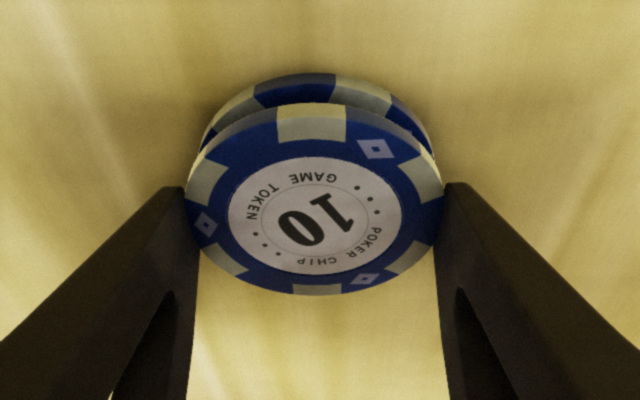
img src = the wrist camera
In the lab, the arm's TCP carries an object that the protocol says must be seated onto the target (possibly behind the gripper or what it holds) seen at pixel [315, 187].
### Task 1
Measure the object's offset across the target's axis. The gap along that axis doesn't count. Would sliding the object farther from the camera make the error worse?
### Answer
No
